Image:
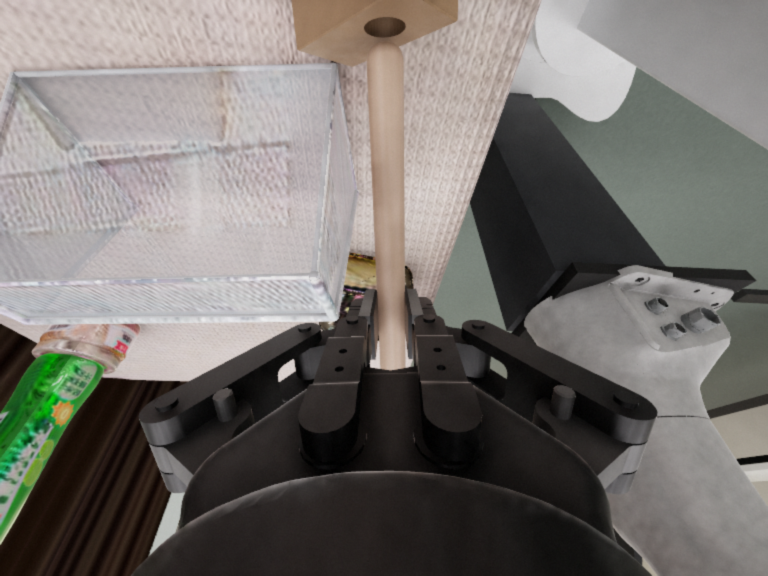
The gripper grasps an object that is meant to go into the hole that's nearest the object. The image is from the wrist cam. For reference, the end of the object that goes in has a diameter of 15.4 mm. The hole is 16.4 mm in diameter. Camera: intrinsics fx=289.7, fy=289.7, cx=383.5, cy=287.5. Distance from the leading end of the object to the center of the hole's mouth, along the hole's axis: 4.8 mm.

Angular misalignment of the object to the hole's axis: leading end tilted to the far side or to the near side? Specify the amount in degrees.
Far side, 1.1 degrees
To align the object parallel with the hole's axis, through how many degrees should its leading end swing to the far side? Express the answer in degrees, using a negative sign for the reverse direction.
-1.1
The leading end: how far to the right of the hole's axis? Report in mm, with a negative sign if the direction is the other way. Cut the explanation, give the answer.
0
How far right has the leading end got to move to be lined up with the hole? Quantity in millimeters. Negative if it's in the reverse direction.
0
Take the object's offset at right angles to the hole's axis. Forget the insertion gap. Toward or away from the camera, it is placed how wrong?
Too far away from the camera
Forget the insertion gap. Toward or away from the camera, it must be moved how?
Toward the camera
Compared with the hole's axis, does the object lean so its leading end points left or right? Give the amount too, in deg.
Right, 0.2 degrees
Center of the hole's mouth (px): (384, 27)
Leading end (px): (384, 45)
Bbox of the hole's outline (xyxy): [364, 16, 405, 37]
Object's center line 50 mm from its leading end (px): (388, 176)
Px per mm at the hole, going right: 2.5
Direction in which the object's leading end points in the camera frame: [-0.03, -0.94, -0.33]
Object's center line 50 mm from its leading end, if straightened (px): (388, 176)
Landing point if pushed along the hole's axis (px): (384, 30)
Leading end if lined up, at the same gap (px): (385, 43)
